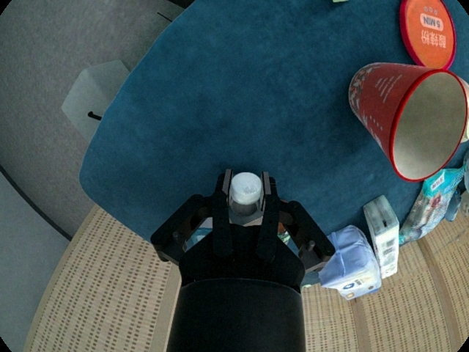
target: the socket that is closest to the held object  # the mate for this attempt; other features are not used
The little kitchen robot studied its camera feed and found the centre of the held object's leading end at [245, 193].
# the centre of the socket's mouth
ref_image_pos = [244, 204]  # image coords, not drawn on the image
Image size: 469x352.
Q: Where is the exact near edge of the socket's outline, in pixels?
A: [243, 216]
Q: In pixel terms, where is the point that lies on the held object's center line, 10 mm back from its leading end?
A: [246, 186]
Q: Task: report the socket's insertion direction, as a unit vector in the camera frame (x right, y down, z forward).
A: [-0.02, 0.64, 0.77]
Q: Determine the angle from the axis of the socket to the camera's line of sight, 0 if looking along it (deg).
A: 31.9
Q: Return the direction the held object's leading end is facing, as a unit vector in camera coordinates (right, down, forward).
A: [-0.01, 0.70, 0.71]
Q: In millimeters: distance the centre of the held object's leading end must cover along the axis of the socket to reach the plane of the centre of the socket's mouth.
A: 21.9 mm
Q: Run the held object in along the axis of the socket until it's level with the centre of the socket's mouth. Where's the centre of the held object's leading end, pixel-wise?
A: [244, 204]
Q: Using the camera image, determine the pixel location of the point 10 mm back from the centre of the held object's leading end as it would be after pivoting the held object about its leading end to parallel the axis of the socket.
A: [246, 187]
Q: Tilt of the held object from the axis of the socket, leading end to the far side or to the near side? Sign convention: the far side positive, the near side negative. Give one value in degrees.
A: -4.3
